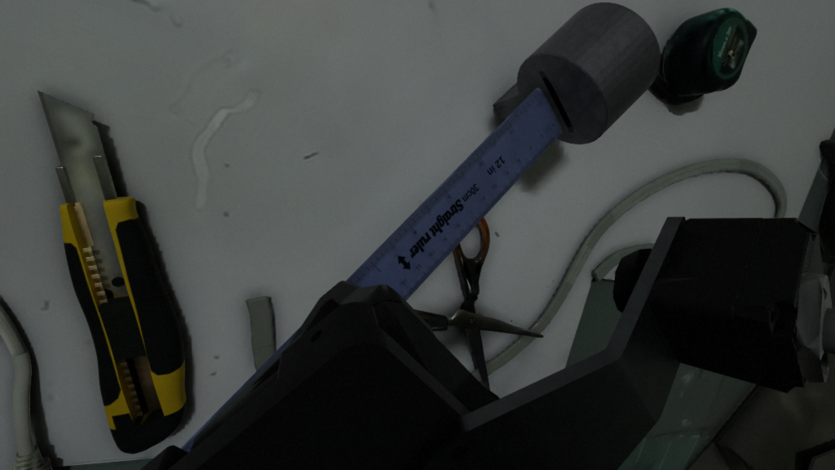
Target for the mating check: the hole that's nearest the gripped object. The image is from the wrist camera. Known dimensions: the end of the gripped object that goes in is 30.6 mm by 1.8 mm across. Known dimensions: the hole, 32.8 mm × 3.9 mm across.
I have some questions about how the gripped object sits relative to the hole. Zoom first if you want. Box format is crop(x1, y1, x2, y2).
crop(400, 50, 600, 250)
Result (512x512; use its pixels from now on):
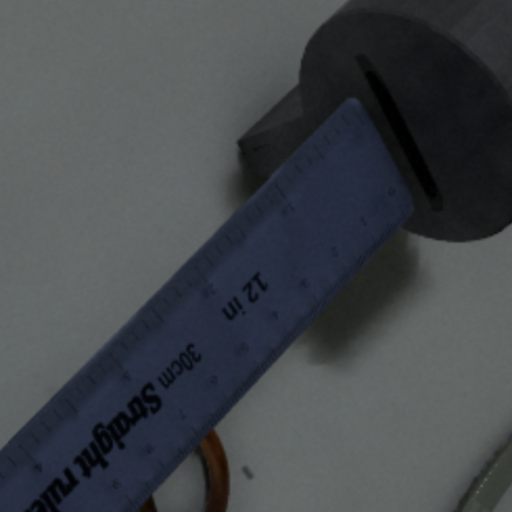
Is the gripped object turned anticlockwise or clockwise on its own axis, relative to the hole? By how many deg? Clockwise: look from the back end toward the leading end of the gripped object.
anticlockwise, 1°
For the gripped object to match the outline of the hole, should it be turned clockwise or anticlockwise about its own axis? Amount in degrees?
clockwise, 1°
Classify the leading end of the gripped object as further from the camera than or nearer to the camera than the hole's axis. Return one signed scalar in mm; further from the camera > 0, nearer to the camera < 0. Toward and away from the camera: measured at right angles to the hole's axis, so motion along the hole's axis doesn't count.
+1.5
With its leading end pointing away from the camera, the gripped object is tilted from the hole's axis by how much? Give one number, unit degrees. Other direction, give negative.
+5
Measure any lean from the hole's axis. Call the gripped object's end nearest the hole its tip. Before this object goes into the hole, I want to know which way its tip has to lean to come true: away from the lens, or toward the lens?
Toward the lens
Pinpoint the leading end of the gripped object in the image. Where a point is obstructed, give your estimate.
[387, 152]
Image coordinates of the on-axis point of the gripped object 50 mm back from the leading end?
[242, 303]
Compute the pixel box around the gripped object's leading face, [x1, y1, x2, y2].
[353, 96, 416, 205]
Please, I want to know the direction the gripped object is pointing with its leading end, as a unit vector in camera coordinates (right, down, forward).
[0.68, -0.71, 0.19]
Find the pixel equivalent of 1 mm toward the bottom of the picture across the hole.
4.6
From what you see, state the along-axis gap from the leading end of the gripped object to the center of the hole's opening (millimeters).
4.3 mm
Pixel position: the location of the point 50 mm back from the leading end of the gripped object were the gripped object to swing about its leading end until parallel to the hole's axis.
[230, 303]
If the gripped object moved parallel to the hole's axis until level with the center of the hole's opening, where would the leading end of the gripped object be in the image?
[400, 139]
